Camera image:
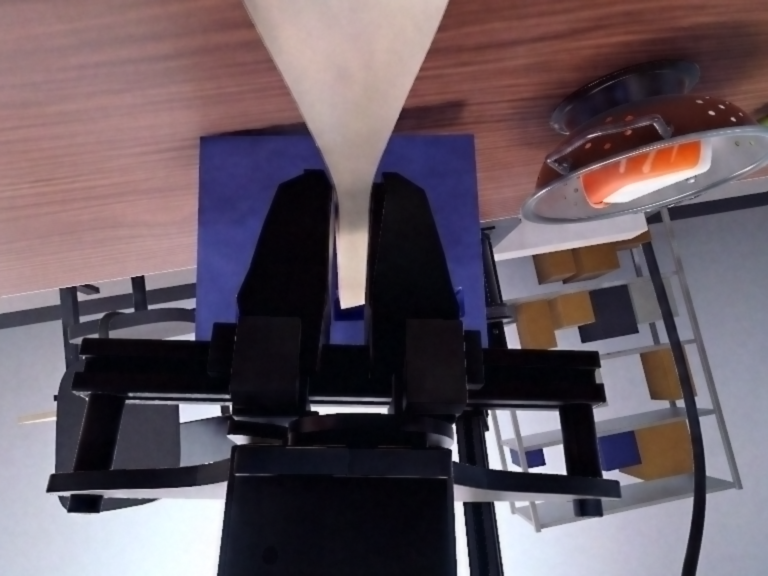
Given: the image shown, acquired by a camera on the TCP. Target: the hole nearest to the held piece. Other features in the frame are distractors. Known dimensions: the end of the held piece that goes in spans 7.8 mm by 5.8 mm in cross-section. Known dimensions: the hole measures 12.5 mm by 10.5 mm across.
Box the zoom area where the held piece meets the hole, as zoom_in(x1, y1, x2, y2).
zoom_in(300, 230, 410, 340)
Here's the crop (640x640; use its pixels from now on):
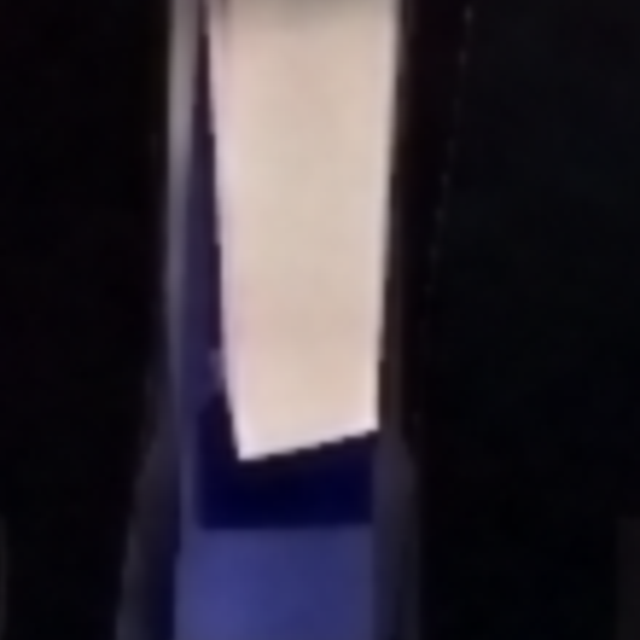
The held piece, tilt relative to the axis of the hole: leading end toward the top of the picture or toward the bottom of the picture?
down
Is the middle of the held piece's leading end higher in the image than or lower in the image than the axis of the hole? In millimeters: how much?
0 mm
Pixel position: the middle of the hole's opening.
(298, 437)
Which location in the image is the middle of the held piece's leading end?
(299, 405)
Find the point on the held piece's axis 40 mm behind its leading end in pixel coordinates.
(290, 52)
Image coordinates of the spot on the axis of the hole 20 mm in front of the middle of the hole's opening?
(298, 383)
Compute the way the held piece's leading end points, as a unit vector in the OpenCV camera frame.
[-0.04, 0.40, 0.91]
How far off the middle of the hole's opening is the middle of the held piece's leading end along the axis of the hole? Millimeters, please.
Unclear from nearly end-on: about 0 to 19 mm. A side view would settle it.
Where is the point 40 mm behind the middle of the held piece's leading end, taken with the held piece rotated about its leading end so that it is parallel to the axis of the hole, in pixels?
(298, 261)
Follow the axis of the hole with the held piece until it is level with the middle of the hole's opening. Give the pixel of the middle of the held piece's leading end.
(300, 438)
